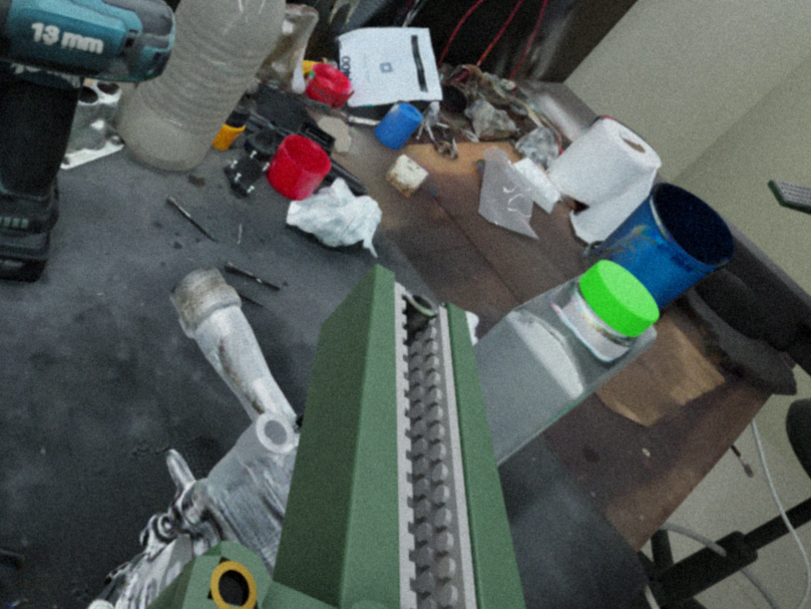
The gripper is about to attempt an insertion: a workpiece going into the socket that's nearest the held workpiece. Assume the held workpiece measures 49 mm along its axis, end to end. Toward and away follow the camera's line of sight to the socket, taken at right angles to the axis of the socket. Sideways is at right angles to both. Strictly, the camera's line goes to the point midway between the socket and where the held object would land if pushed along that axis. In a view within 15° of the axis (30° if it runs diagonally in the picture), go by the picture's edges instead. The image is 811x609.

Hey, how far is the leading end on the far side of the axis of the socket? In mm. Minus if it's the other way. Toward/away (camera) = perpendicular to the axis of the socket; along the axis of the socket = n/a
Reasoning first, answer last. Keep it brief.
Leading end at [304, 426], socket at [275, 432]
Gap along the axis ≈ 12.3 mm
Pushed straight in, it lands at [279, 452]
Its miss has a component of 10.5 px to the near side
Scale that way ≈ 3.04 px/mm
Offset = 10.5 / 3.04 = 3.5 mm
=> -3.5
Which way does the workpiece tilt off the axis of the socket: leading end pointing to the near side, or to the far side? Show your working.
If it were straight, the workpiece would be seen about 44° from end-on
It's seen about 46° from end-on
Its back end leans 46 - 44 = 2° to the far side, so its leading end points to the near side
=> near side
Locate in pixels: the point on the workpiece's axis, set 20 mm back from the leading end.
[348, 380]
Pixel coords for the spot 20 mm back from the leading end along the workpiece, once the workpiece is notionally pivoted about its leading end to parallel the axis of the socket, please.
[347, 381]
